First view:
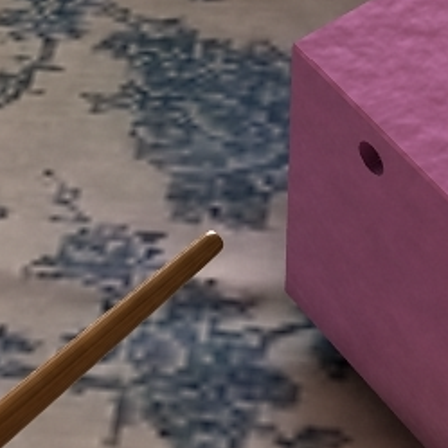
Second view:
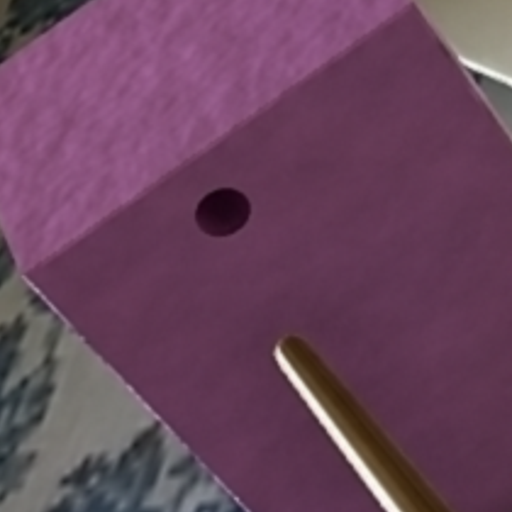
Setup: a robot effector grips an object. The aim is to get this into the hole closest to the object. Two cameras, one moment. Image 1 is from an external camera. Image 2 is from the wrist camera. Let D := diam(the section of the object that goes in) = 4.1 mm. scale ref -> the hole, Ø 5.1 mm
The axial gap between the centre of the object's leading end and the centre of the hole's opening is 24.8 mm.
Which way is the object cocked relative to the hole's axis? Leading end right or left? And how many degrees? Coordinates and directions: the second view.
8 degrees left

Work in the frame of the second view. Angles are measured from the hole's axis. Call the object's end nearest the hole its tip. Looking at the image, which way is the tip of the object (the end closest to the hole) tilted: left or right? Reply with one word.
left

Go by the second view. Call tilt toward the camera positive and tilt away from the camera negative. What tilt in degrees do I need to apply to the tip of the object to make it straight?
-6°

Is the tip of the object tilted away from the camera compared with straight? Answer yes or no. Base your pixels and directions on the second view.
no

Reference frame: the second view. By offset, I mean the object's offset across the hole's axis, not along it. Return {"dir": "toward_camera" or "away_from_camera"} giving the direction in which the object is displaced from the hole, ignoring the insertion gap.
{"dir": "toward_camera"}

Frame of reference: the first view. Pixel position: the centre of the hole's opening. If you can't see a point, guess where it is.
(371, 158)

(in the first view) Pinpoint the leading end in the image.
(217, 238)

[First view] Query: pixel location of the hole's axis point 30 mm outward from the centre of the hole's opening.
(183, 270)

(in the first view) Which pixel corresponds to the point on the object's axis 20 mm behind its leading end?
(97, 340)

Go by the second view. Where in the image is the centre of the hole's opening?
(222, 212)

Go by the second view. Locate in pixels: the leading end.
(287, 345)

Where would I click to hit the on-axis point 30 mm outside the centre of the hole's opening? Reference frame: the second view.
(322, 404)

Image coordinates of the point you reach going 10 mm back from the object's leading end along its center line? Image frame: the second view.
(341, 414)

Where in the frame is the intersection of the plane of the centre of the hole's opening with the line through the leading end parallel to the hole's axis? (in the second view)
(207, 190)

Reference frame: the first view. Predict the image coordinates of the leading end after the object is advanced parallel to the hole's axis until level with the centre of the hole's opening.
(373, 145)
